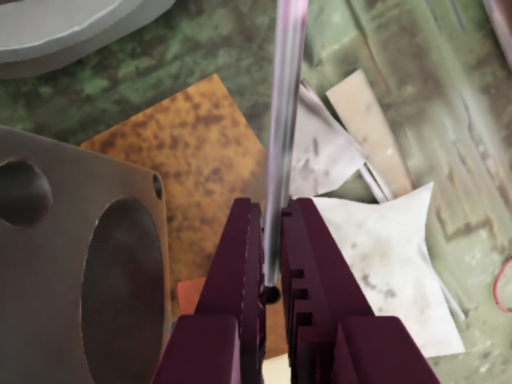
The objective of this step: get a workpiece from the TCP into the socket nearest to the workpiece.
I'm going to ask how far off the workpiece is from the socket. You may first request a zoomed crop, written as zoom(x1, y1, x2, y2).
zoom(180, 180, 320, 320)
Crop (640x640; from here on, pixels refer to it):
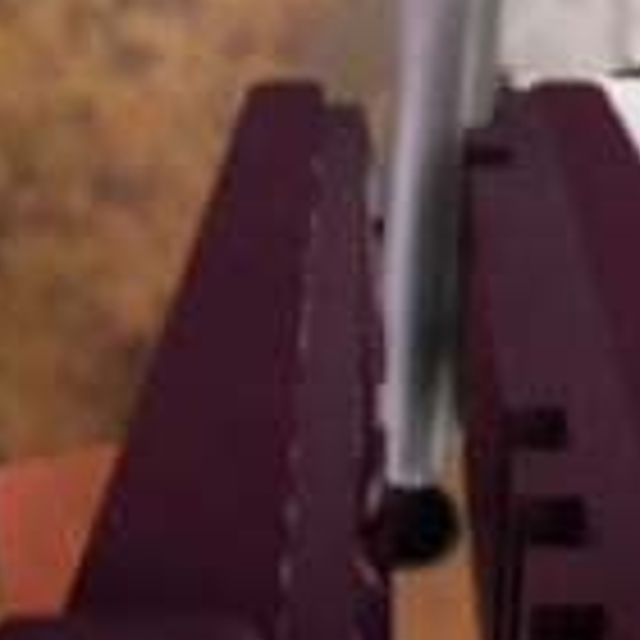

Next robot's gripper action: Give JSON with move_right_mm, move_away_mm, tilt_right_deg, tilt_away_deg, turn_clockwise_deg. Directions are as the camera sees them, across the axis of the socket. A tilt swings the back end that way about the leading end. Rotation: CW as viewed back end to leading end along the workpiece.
{"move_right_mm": -0.2, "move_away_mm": -0.5, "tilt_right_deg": 0, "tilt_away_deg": -4, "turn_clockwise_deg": 0}

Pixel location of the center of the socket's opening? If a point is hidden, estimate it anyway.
(402, 520)

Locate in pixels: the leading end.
(411, 457)

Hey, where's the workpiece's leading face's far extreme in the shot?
(414, 426)

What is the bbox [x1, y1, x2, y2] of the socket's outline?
[351, 479, 454, 563]

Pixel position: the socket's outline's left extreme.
(351, 514)

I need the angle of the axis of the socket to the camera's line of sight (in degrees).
40

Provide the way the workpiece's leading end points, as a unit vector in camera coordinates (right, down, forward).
[-0.04, 0.90, 0.43]

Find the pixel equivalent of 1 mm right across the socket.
17.5

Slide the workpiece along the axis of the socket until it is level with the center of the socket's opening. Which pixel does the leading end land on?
(407, 513)
